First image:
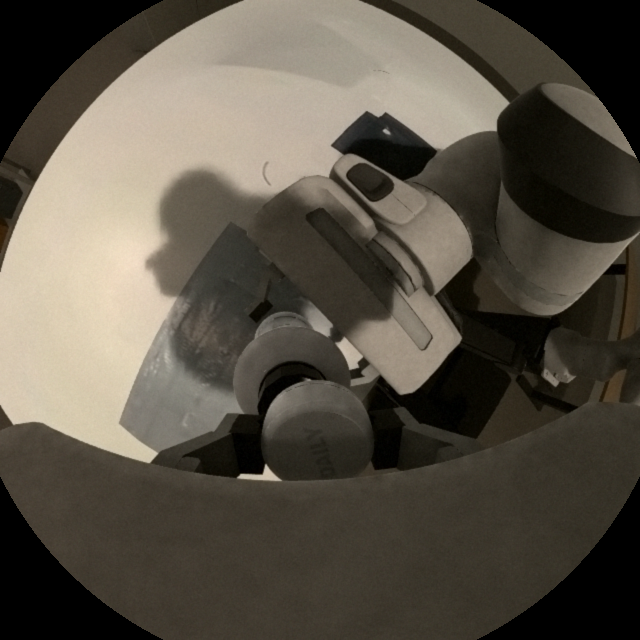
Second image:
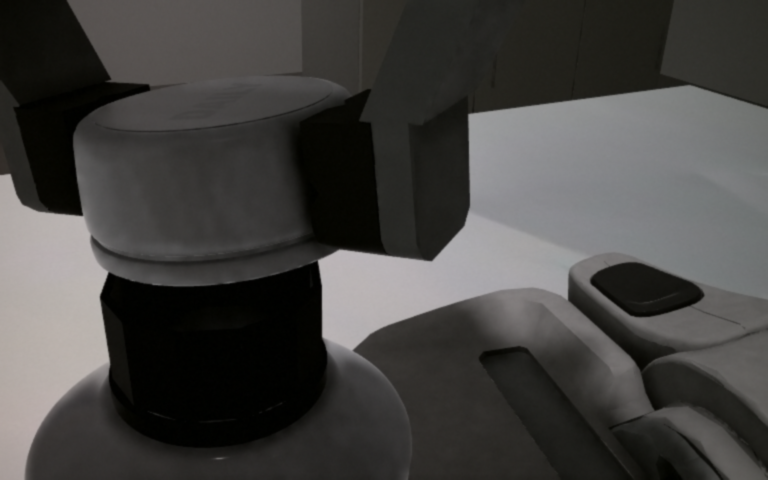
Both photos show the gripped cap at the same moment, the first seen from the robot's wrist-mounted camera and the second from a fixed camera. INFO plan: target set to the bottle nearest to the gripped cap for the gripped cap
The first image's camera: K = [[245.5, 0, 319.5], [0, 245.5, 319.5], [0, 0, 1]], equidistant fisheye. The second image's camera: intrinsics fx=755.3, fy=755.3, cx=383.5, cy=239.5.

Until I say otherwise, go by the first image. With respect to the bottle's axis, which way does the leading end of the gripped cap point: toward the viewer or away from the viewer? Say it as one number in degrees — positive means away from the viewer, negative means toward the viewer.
1

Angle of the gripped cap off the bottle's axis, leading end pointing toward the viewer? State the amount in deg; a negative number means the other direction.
-1

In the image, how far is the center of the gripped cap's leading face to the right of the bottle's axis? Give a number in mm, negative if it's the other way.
6

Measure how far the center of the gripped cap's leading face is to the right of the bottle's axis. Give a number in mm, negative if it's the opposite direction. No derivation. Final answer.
6

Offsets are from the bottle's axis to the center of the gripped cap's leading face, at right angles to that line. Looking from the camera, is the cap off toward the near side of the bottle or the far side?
Far side

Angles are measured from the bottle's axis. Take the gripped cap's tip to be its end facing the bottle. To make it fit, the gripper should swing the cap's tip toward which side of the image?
Left

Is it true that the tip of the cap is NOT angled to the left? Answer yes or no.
yes
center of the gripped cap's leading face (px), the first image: [316, 426]
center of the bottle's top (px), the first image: [297, 411]
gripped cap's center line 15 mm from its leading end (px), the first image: [317, 447]
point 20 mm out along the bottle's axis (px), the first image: [302, 435]
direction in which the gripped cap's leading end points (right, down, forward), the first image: [-0.04, -0.09, 1.00]
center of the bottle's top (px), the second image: [214, 277]
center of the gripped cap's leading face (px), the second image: [236, 226]
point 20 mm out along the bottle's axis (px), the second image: [205, 158]
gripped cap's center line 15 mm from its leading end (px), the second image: [220, 127]
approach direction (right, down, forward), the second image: [-0.03, 0.90, 0.44]
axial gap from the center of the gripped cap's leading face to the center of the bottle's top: 11 mm
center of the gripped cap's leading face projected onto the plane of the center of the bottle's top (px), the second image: [241, 293]
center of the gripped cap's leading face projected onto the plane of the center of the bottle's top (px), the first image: [312, 414]
